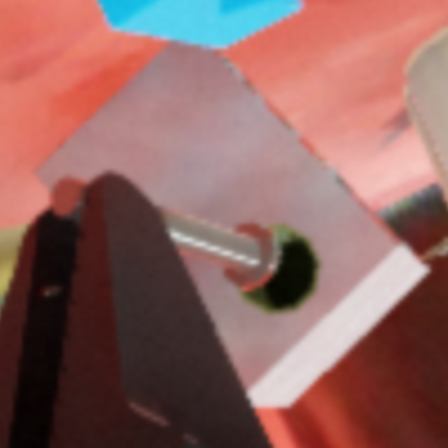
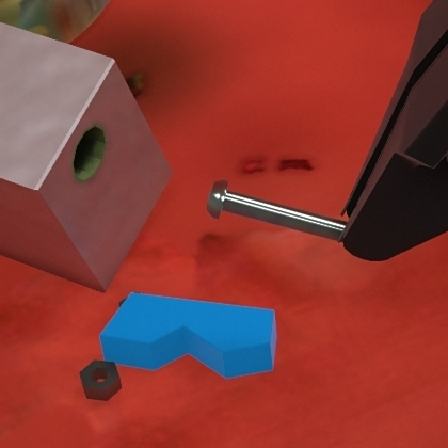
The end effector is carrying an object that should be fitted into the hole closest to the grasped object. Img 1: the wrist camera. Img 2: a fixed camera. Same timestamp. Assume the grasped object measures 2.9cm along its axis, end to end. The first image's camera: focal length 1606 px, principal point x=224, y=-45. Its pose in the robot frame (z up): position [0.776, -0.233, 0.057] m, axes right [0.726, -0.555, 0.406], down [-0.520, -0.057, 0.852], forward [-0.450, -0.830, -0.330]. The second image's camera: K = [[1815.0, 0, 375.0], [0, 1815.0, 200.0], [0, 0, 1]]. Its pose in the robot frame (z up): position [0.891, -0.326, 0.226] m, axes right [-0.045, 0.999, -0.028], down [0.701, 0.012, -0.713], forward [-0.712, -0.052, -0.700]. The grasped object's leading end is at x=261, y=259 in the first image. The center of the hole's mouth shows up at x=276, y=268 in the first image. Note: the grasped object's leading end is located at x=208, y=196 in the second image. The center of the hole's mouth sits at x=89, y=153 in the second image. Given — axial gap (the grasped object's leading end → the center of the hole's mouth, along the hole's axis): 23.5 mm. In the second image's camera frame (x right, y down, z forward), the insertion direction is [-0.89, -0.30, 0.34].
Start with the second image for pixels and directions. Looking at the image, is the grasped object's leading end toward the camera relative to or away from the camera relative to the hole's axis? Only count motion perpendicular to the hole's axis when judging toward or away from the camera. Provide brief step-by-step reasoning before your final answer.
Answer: Leading end at x=208, y=196, hole at x=89, y=153
Gap along the axis ≈ 23.5 mm
Pushed straight in, it lands at x=80, y=152
Its miss has a component of 9.2 px toward the camera
Scale that way ≈ 3.08 px/mm
Offset = 9.2 / 3.08 = 3.0 mm
Answer: Toward
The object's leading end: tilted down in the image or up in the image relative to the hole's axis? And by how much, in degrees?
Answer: 4 degrees down
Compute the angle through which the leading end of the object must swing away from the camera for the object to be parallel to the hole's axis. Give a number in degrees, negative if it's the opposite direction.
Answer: 25
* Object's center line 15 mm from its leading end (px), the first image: x=166, y=228
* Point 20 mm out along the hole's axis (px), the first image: x=240, y=252
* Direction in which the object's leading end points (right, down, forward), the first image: [0.59, 0.32, 0.74]
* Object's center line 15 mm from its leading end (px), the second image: x=302, y=221
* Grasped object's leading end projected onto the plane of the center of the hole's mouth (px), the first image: x=301, y=277
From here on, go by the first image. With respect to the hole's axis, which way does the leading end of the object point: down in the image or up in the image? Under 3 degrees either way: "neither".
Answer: Down
